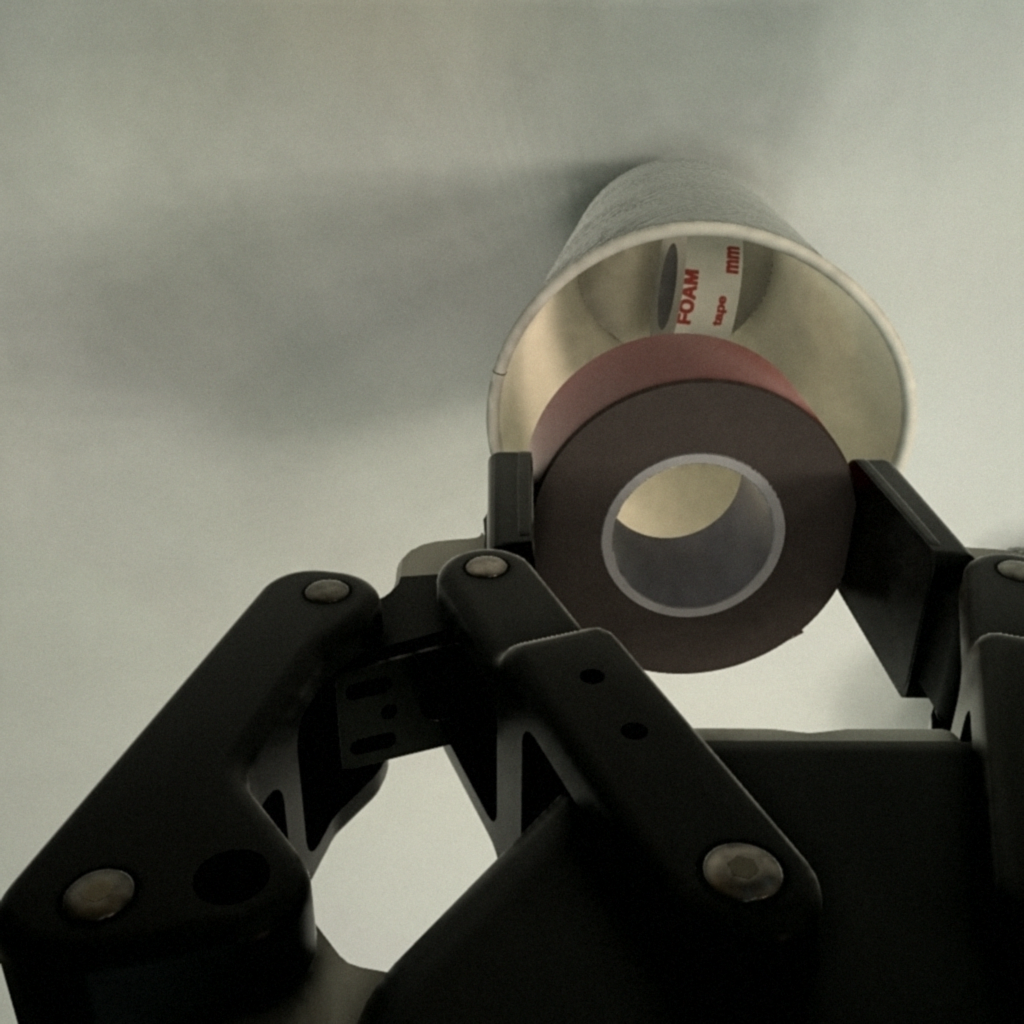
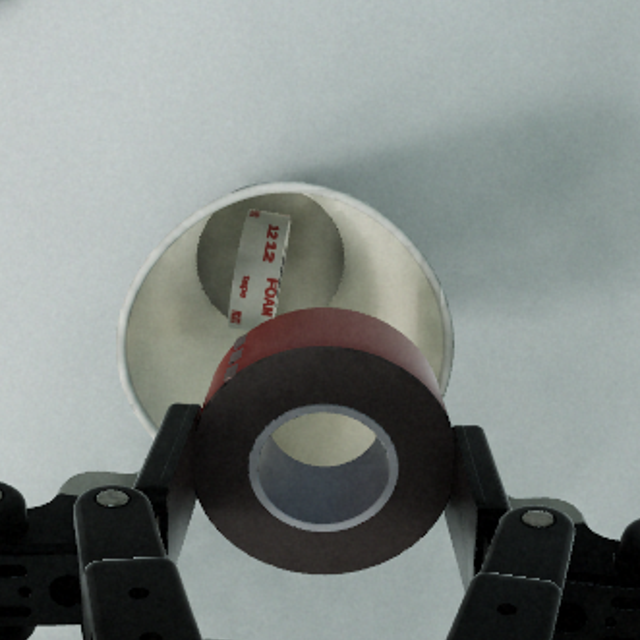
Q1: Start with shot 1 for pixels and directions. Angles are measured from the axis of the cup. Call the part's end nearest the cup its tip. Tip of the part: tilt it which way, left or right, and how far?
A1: 6° to the right

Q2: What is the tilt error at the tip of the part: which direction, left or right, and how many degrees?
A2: Left, 6°

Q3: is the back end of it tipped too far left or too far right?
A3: right

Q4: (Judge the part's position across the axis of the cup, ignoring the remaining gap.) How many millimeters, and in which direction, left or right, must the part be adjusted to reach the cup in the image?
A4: 6 mm, right

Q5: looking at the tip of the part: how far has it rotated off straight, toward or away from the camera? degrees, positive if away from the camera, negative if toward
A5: +3°

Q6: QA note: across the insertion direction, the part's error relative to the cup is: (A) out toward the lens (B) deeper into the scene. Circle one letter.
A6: A
